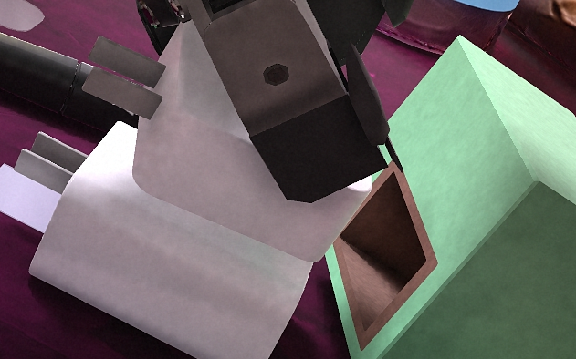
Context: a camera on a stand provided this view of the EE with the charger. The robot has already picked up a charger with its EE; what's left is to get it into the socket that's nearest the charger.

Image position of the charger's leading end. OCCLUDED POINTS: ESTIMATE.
x=344, y=176
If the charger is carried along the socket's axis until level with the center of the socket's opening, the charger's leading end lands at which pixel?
x=424, y=226
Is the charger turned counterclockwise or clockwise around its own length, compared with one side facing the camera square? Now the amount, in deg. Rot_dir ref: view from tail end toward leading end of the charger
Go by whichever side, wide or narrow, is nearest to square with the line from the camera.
31° clockwise
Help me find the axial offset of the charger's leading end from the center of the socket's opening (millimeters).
23.9
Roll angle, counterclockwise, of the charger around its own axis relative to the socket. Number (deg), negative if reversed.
-10
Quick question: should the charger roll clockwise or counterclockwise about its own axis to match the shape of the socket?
Counterclockwise
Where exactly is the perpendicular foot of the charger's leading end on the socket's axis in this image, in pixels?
x=301, y=199
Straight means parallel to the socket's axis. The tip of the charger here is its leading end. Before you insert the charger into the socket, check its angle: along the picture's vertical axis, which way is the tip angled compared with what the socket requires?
Up
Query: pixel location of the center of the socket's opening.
x=379, y=247
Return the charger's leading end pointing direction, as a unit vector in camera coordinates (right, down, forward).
[0.88, 0.38, 0.28]
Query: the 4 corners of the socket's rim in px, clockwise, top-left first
x=393, y=170, x=426, y=260, x=364, y=332, x=338, y=236
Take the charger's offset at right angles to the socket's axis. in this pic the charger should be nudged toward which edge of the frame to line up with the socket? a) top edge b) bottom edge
b
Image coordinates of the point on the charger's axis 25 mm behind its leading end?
x=247, y=132
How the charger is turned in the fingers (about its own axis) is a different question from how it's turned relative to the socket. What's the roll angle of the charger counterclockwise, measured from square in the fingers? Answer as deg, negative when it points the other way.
-11
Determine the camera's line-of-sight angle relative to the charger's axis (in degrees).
71
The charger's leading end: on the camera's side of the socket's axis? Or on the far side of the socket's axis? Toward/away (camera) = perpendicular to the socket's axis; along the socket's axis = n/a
Camera's side
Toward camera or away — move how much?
14.6 mm away from the camera.
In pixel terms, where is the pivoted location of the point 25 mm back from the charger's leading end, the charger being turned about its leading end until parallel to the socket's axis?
x=255, y=120
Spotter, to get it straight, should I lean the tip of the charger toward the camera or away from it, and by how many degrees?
Away from the camera, 4°
